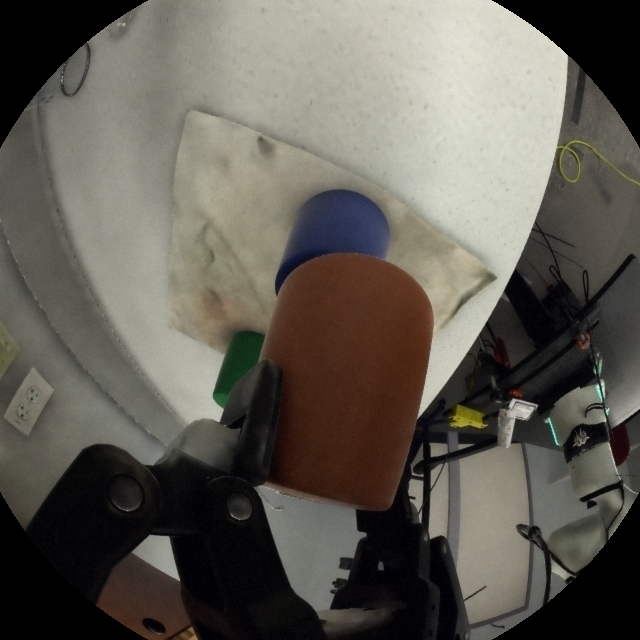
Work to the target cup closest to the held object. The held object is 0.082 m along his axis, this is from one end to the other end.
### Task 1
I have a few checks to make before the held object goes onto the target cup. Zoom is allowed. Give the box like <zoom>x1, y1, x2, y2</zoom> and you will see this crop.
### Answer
<zoom>220, 150, 560, 490</zoom>
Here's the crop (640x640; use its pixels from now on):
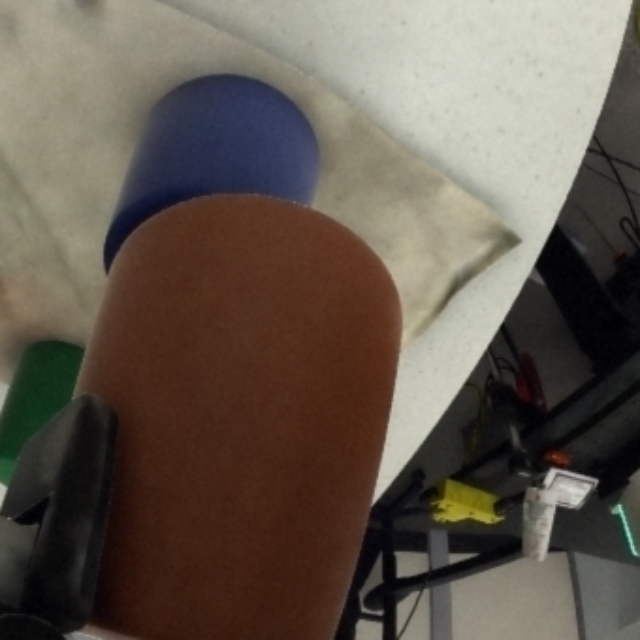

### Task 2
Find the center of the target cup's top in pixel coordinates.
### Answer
[191, 278]

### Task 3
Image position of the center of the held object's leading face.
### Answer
[251, 322]

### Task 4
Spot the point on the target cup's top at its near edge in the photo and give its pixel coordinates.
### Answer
[204, 195]

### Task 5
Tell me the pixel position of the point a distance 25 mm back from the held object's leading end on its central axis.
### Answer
[233, 400]

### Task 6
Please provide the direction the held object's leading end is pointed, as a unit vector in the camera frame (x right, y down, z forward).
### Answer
[0.25, -0.70, 0.67]

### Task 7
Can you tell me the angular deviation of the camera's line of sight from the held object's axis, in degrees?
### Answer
46.4

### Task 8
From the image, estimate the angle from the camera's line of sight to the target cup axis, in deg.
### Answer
38.8

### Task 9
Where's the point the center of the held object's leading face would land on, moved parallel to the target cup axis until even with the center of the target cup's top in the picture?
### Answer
[255, 296]

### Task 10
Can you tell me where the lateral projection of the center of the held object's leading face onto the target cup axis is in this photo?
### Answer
[184, 304]

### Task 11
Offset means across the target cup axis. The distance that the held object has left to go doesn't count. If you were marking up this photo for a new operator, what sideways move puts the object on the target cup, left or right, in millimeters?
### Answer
Left, 18.3 mm

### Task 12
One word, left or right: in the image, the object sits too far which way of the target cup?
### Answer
right

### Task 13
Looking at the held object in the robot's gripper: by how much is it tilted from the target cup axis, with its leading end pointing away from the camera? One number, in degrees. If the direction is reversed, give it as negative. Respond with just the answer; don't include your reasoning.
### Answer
-4.1

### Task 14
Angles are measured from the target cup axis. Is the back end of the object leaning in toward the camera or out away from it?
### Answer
away

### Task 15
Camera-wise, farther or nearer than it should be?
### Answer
Farther

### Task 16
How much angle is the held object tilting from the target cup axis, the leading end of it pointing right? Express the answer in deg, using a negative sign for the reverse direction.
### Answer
3.0

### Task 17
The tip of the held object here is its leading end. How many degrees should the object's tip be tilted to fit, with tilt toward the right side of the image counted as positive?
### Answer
-3.0°

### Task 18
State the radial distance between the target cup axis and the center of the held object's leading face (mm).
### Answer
18.3
